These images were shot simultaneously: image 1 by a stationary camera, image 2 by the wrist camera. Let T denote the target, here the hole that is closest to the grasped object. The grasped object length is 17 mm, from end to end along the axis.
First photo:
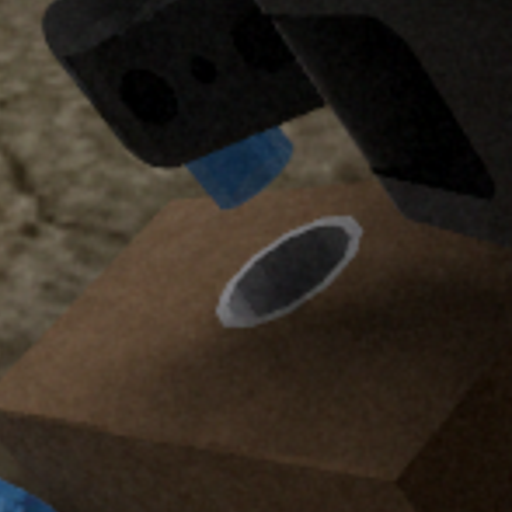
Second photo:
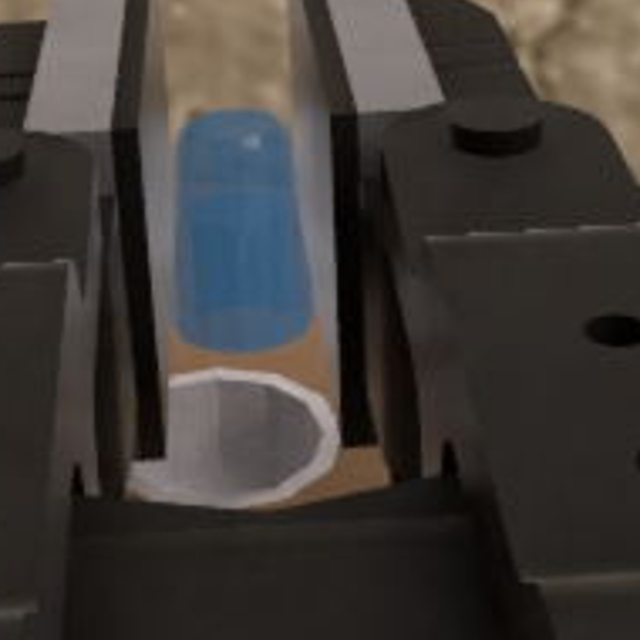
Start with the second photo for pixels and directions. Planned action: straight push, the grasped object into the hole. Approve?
Not yet. Swing the grasped object's rear end 8° towards the camera, pivoting on its leading end. Shift the grasped object 2.4 mm left. Then slide it straight in.
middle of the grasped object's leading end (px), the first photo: (257, 178)
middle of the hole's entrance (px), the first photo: (287, 271)
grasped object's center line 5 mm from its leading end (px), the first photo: (231, 146)
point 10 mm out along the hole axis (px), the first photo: (245, 207)
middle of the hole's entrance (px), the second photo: (219, 435)
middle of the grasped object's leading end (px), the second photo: (242, 325)
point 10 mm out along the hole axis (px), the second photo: (214, 334)
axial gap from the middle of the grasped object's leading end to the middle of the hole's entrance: 12.0 mm
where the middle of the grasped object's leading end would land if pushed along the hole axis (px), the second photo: (248, 448)
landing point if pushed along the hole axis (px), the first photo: (307, 256)
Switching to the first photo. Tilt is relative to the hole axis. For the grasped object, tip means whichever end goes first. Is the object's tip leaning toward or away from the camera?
It's leaning toward the camera.
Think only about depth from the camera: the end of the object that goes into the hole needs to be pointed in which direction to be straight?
Away from the camera
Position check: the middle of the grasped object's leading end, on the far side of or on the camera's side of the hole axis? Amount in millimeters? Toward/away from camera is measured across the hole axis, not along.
far side, 0.4 mm
